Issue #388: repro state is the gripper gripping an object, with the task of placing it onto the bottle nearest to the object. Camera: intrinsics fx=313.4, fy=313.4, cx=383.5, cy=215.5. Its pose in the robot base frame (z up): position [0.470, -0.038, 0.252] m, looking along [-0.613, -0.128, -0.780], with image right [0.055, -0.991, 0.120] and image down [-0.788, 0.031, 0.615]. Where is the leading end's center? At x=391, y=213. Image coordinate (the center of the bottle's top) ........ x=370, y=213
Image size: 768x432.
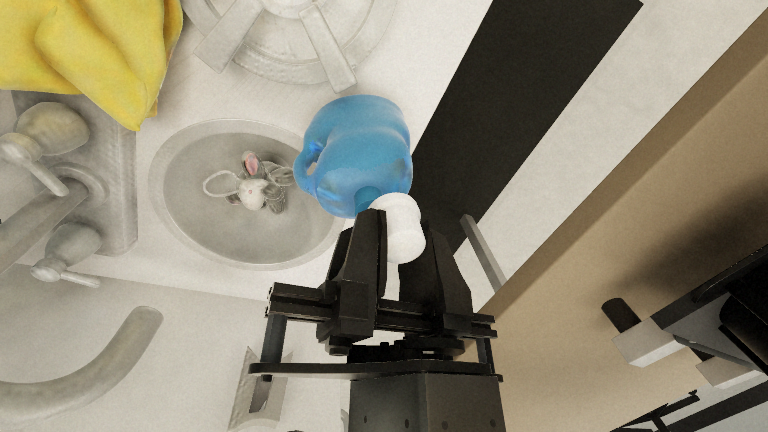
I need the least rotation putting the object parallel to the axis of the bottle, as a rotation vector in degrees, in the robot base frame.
[-4, 2, 0]
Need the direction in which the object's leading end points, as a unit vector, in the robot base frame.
[0.03, 0.07, -1.00]
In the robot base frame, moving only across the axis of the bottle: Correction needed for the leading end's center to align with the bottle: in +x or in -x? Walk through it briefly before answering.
Move right ≈ -9.9 mm, along [0.19, -0.98, 0.00]
Move away from the camera ≈ -0.8 mm, along [-0.98, -0.19, 0.00]
x: -9.9 × 0.19 + -0.8 × -0.98 = -1.1 mm
So: -x
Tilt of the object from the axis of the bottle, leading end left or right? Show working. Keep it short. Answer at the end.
Leading end at x=391, y=213
20 mm back along its center line: x=401, y=243
If it were straight, that would be at x=398, y=242
The difference has a component of 3.0 px right
At about 2.33 px/mm, that's 3.0 / 2.33 = 1.3 mm
Its back end leans asin(1.3 / 20) = 4° that way, so its leading end points left
So: Left
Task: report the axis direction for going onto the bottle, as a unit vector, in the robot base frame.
[0.00, 0.00, -1.00]
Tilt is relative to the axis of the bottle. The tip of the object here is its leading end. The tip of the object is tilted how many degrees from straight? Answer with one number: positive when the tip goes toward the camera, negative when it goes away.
+2°
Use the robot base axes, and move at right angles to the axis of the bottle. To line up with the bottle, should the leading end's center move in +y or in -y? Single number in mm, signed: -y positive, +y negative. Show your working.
Move right ≈ -9.9 mm, along [0.19, -0.98, 0.00]
Move away from the camera ≈ -0.8 mm, along [-0.98, -0.19, 0.00]
y: -9.9 × -0.98 + -0.8 × -0.19 = 9.9 mm
So: -9.9
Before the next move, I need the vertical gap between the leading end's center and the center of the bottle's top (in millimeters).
2.3 mm
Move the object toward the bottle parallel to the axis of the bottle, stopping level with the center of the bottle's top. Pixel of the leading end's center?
x=391, y=210
